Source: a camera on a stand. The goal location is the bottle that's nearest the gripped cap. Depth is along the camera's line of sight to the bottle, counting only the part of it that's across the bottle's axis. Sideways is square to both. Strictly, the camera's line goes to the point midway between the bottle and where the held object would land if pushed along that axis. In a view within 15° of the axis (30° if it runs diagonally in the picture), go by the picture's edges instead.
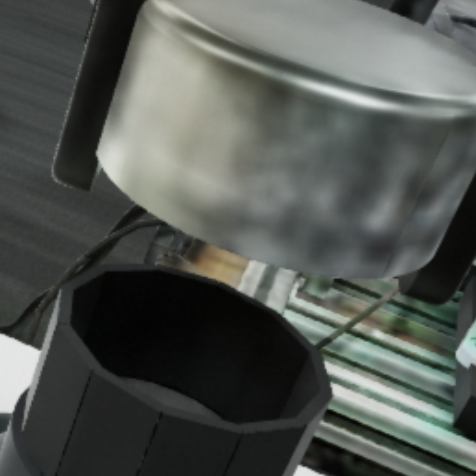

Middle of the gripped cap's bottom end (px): [263, 186]
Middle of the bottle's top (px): [194, 338]
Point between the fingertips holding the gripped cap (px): [240, 230]
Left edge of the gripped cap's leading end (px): [101, 131]
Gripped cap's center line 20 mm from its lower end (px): [313, 54]
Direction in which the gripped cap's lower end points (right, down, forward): [-0.21, 0.83, 0.51]
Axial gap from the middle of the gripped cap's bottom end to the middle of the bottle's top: 2.52 cm
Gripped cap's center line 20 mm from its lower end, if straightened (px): [316, 55]
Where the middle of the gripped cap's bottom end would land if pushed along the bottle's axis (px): [205, 328]
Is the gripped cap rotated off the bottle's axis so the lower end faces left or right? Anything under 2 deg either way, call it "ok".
ok
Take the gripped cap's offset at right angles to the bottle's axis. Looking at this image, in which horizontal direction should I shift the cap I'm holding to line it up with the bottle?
To the left.
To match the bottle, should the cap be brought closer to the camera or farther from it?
Closer
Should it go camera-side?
Yes.
